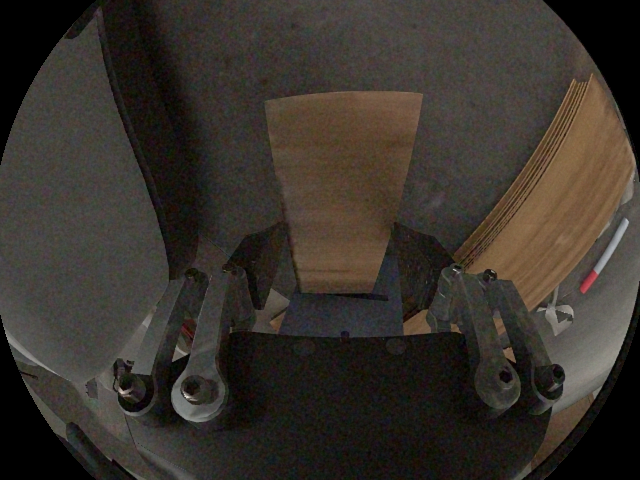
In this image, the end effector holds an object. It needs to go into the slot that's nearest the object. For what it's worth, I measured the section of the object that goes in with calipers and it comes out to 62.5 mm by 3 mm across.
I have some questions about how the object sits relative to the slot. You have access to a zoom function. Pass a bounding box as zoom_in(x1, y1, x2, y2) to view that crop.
zoom_in(150, 60, 450, 360)
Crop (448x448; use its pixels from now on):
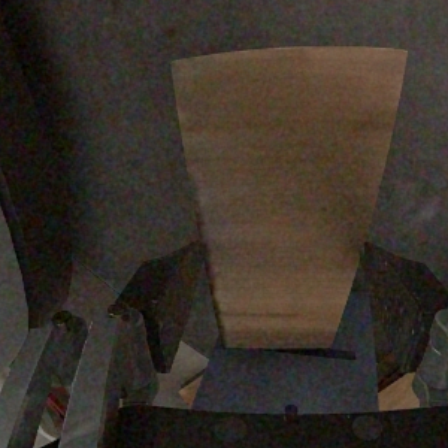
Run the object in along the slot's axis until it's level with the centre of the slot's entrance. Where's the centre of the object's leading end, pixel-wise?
(276, 349)
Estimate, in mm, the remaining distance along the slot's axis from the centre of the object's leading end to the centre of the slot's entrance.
1.3 mm
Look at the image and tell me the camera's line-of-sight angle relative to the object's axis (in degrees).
28 degrees
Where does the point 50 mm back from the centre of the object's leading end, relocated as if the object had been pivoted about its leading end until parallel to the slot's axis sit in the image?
(280, 277)
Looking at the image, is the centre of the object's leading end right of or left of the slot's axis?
Left
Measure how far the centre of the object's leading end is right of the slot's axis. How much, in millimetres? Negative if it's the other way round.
-13.3
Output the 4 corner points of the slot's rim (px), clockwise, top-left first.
(244, 338), (355, 351), (356, 360), (242, 347)
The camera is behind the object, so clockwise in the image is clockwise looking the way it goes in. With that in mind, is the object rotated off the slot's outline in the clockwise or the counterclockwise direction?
It's rotated off in the counterclockwise direction.
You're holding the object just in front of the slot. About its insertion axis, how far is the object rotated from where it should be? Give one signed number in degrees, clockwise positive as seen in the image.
-9°
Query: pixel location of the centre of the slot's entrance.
(299, 350)
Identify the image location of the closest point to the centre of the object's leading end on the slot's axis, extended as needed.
(299, 348)
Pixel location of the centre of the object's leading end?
(276, 347)
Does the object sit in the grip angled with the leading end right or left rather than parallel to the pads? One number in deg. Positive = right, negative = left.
-1
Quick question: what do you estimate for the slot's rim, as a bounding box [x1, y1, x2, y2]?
[242, 338, 356, 360]
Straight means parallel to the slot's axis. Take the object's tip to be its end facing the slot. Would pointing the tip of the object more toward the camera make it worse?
No
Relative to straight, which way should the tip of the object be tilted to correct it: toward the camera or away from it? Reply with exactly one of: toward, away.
toward
